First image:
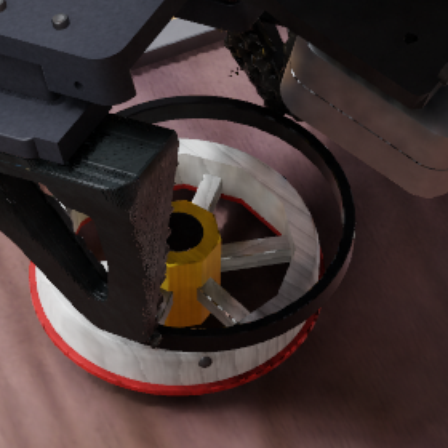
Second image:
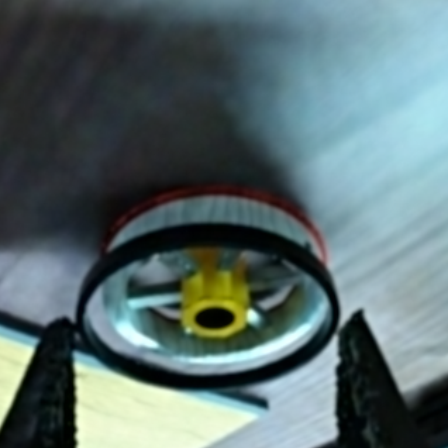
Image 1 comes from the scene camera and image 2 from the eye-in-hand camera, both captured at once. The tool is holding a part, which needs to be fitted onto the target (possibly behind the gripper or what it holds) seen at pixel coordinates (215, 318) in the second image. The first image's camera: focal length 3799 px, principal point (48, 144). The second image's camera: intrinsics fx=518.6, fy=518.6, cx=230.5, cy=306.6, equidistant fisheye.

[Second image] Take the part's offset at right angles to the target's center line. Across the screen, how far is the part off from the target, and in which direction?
2.1 mm to the left
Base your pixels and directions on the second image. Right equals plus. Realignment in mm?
2.1 mm
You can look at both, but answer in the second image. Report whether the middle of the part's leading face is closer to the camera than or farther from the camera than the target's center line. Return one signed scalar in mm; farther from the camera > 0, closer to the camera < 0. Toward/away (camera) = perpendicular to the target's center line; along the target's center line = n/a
-4.3
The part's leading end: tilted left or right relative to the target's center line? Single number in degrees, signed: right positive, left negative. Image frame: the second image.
-0.5
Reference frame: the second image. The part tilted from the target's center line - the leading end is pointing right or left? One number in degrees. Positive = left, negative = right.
+0.5
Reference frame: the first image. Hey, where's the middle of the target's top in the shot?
(177, 232)
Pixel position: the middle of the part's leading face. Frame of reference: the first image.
(198, 228)
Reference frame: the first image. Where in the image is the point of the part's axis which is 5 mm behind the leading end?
(198, 215)
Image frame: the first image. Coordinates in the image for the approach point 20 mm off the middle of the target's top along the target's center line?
(178, 176)
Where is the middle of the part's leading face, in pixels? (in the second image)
(207, 314)
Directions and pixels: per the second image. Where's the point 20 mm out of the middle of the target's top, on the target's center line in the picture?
(217, 380)
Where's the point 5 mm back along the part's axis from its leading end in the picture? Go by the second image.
(208, 329)
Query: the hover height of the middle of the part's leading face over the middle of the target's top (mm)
1.6
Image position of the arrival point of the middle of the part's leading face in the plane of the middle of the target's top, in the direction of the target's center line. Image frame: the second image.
(207, 310)
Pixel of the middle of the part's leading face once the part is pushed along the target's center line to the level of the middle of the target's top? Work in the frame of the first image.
(197, 233)
